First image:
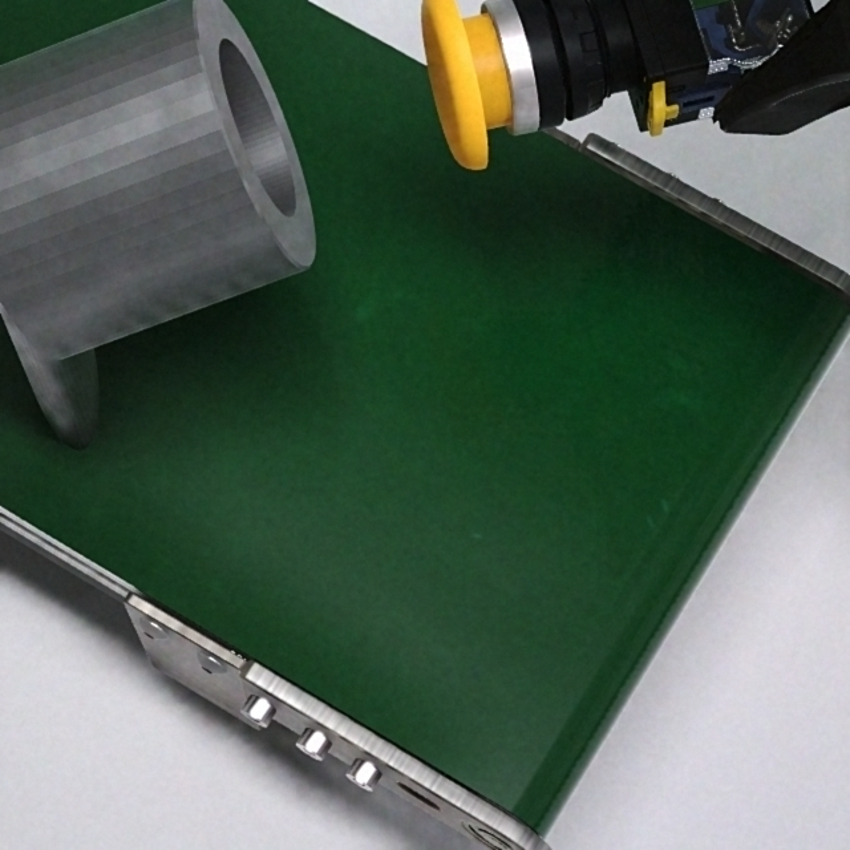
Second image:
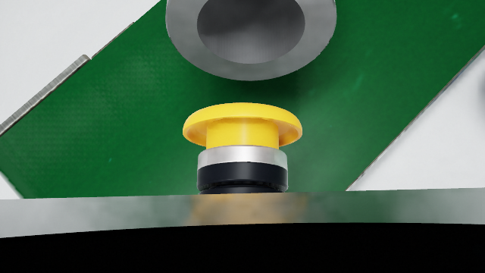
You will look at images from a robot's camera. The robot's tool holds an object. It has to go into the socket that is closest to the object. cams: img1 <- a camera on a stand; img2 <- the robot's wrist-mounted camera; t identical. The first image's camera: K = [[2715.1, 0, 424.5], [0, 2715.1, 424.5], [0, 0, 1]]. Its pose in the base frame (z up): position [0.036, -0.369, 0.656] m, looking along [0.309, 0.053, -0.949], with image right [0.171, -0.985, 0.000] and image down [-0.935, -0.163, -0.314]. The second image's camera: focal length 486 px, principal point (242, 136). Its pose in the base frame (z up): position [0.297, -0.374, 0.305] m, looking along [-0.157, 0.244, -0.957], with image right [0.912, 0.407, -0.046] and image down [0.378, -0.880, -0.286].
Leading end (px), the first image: (437, 83)
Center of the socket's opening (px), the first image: (258, 128)
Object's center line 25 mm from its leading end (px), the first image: (556, 55)
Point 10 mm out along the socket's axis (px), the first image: (303, 111)
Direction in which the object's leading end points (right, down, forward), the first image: [-0.97, 0.24, -0.07]
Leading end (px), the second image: (242, 118)
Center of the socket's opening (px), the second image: (250, 27)
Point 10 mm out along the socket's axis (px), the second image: (251, 48)
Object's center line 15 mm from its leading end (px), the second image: (242, 163)
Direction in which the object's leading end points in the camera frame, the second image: [0.00, -0.96, 0.30]
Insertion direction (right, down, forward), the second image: [0.00, -0.84, 0.54]
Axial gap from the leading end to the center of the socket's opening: 37.6 mm
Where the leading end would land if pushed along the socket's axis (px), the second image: (242, 33)
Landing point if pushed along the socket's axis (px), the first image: (266, 147)
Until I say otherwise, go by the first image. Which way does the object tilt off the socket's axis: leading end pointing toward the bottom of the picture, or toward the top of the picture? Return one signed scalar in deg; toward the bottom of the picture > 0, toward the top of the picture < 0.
-7
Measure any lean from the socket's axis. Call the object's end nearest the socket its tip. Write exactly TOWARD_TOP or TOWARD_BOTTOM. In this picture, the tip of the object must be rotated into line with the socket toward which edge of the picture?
TOWARD_BOTTOM
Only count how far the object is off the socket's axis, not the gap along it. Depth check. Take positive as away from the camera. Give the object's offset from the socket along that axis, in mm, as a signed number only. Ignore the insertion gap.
+1.3
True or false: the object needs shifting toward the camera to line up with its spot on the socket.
True
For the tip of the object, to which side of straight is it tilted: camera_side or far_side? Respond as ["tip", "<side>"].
["tip", "camera_side"]
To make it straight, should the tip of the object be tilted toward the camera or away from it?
The tip should be tilted 14° away from the camera.
